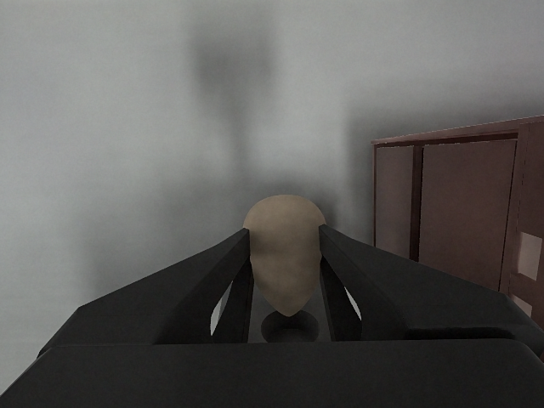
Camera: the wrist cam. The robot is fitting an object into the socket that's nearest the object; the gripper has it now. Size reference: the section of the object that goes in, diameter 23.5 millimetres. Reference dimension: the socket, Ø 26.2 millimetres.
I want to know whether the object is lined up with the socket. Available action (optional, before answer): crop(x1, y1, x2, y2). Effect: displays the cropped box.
crop(180, 188, 400, 408)
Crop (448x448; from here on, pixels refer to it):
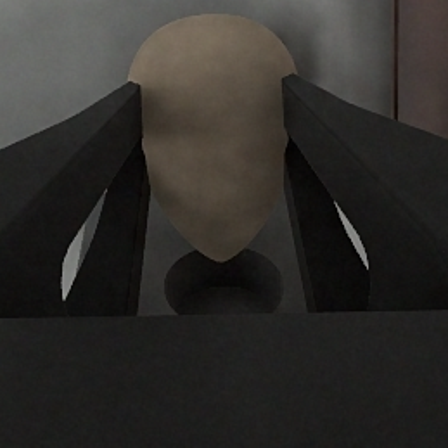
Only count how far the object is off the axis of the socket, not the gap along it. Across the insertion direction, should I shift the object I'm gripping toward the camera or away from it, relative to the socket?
I should shift it toward the camera.
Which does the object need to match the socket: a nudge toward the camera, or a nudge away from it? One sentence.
It needs a nudge toward the camera.
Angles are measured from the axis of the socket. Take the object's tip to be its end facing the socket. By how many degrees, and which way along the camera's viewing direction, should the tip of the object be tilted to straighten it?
11° away from the camera
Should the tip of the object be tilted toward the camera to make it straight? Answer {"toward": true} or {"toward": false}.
{"toward": false}
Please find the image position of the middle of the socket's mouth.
[223, 282]
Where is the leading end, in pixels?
[221, 261]
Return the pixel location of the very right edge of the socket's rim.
[283, 281]
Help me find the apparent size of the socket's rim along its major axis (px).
120
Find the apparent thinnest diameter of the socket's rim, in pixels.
84
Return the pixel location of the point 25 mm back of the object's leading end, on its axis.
[215, 153]
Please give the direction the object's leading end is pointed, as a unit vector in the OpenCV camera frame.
[0.05, 1.00, 0.02]
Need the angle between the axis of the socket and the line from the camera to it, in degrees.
51
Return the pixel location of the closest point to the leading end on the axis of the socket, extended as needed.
[223, 277]
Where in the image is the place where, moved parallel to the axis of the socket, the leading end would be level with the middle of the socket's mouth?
[221, 265]
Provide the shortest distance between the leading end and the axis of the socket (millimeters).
5.6
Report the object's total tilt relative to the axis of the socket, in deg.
11
